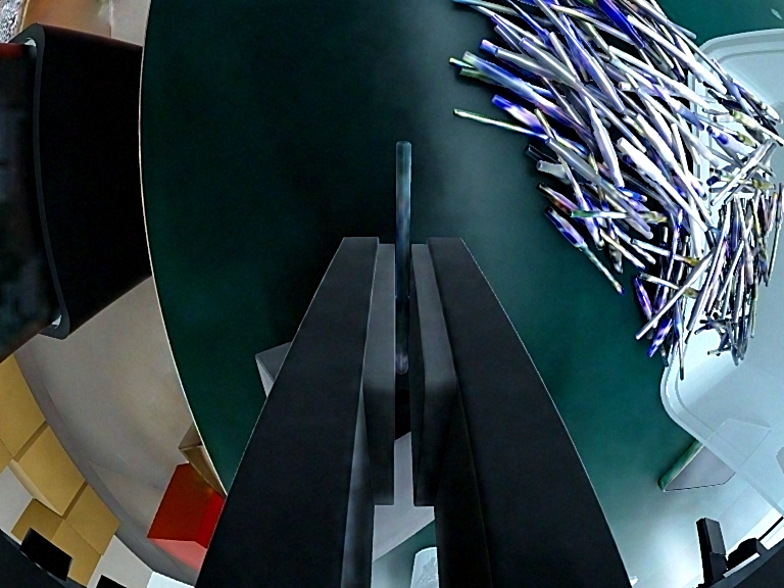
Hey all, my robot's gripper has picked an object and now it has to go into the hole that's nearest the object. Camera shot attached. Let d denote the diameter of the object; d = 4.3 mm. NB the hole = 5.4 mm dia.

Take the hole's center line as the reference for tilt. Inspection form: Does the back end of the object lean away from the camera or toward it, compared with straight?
The back end leans 14° toward the camera.
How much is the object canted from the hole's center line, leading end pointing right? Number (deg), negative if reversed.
-1
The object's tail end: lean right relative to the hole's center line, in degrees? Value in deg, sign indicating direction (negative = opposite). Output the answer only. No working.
1
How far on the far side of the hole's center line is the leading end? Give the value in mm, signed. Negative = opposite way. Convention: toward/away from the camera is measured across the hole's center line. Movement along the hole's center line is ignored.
7.3
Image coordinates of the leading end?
(401, 370)
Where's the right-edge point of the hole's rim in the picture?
(414, 396)
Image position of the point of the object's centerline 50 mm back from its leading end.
(403, 149)
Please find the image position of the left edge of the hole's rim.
(389, 397)
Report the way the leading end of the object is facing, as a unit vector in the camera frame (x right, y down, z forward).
[0.01, 0.79, 0.61]
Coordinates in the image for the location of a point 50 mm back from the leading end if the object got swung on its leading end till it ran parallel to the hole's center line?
(394, 141)
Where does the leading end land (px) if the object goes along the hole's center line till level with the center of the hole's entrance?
(401, 376)
